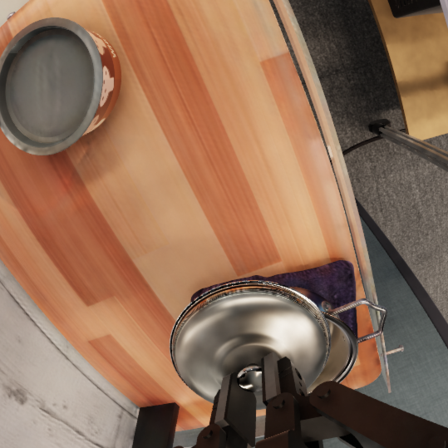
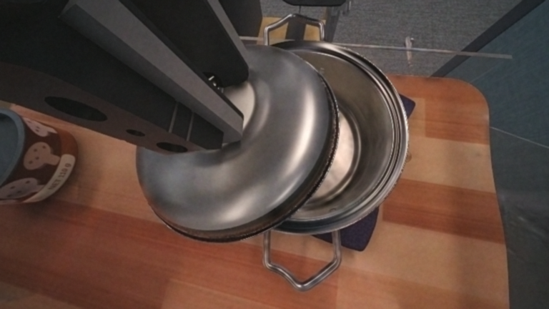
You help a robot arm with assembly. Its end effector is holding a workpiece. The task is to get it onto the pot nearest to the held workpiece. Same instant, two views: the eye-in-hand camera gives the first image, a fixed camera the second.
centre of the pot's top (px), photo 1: (282, 363)
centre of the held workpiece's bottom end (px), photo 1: (251, 353)
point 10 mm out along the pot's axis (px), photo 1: (283, 375)
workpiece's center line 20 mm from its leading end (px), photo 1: (253, 378)
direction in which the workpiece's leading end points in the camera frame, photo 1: [-0.10, -0.37, 0.92]
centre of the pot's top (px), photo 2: (297, 125)
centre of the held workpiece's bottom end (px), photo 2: (229, 126)
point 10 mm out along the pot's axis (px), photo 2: (298, 116)
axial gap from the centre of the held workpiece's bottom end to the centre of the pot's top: 11 mm
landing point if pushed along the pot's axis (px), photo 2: (236, 135)
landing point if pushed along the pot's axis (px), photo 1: (250, 339)

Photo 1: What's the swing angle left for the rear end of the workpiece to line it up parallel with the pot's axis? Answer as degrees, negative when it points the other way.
+3

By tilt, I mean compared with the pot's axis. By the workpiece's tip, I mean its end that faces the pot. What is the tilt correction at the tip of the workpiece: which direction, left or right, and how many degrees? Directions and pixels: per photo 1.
Right, 3°

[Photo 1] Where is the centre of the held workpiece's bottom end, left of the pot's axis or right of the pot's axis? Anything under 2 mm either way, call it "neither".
left

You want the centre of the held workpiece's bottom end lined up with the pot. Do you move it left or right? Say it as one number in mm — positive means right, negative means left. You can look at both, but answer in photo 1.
+18

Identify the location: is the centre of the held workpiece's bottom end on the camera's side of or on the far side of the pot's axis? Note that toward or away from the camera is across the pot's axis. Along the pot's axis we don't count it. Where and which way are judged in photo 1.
camera's side

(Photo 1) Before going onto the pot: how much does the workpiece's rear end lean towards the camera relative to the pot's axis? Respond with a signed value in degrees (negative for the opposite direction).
+11

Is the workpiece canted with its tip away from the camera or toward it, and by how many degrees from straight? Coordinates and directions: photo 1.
Tip away from the camera, 11°

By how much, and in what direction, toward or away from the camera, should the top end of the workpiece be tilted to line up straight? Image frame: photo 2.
10° toward the camera

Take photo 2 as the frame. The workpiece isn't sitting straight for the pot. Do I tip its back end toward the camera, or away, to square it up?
Toward

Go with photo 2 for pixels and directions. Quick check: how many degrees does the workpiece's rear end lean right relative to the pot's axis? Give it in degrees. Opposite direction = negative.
-5

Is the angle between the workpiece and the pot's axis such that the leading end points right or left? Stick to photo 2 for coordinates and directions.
right
